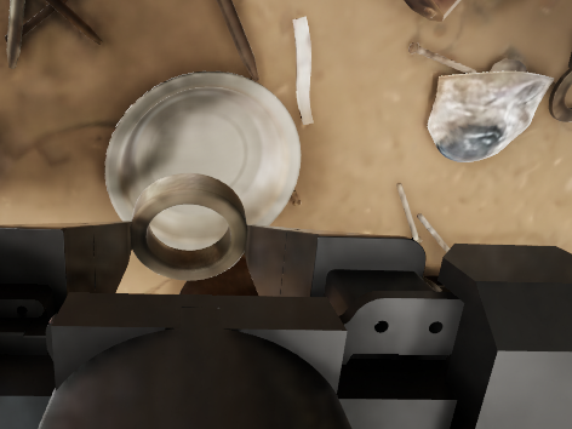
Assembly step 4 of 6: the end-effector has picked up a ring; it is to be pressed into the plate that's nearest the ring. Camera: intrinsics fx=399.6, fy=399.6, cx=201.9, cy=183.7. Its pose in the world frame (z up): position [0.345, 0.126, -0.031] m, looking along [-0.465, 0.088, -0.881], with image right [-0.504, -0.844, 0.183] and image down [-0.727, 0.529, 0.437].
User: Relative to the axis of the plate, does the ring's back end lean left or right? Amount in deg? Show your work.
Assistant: Leading end at (189, 219)
10 mm back along its center line: (188, 234)
If it were straight, that would be at (192, 231)
The difference has a component of 4.7 px left
At about 2.38 px/mm, that's 4.7 / 2.38 = 2.0 mm
Its back end leans asin(2.0 / 10) = 12° that way, so its leading end points right
=> Left, 12 deg
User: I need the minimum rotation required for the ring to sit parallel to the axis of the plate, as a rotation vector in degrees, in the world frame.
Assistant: [12, 1, 0]
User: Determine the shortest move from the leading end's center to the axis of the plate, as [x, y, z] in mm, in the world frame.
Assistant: [-4.7, -15.3, 0.0]
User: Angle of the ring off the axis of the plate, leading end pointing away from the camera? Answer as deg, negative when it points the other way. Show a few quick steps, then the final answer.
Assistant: Leading end at (189, 219)
10 mm back along its center line: (188, 234)
If it were straight, that would be at (192, 231)
The difference has a component of 1.4 px away from the camera
At about 1.98 px/mm, that's 1.4 / 1.98 = 0.7 mm
Its back end leans asin(0.7 / 10) = 4° that way, so its leading end points towards the camera
=> -4
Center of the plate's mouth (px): (207, 173)
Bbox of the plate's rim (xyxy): [112, 79, 295, 249]
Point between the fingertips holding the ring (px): (191, 231)
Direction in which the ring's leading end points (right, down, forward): [-0.02, -0.55, 0.83]
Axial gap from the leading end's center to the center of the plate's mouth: 37.9 mm
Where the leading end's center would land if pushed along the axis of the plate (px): (178, 182)
